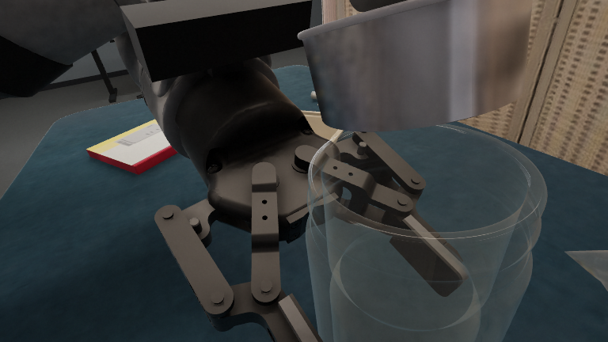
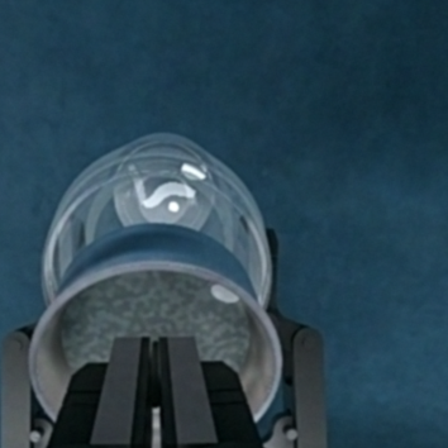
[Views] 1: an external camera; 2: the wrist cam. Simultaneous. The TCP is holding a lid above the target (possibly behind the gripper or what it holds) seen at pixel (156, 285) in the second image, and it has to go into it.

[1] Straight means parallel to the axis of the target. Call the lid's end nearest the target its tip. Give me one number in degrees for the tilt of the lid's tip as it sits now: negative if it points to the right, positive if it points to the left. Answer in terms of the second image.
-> +2°
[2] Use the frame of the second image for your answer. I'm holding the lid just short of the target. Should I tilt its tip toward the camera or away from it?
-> Away from the camera.
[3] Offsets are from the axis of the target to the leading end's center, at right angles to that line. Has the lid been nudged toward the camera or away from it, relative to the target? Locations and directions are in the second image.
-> Away from it
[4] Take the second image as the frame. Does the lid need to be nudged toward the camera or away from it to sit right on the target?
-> Toward it
